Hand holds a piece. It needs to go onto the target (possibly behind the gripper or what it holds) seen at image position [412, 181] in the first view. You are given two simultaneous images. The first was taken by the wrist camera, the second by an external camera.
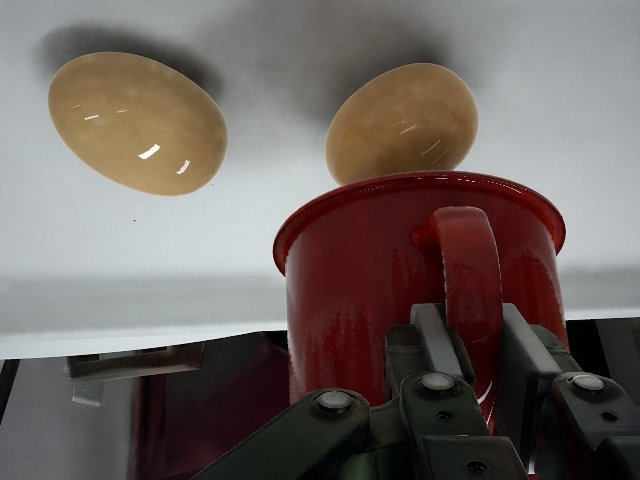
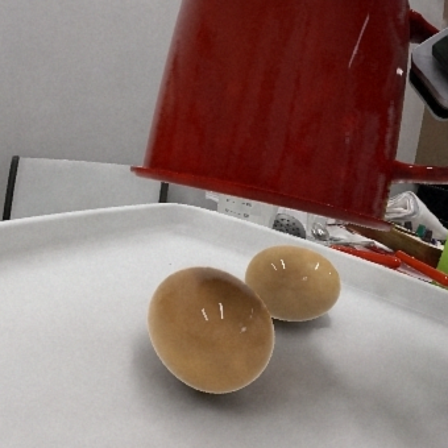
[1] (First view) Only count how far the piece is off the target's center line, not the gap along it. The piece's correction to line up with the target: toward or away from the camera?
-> Away

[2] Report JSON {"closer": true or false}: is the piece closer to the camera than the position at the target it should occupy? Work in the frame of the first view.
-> {"closer": true}

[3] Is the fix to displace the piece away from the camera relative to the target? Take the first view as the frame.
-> Yes

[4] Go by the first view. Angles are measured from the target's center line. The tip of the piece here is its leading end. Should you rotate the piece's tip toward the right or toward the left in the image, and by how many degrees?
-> Toward the left, 3°

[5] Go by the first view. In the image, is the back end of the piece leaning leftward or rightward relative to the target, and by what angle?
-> Leftward, 3°

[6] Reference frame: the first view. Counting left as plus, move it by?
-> -2.7 mm
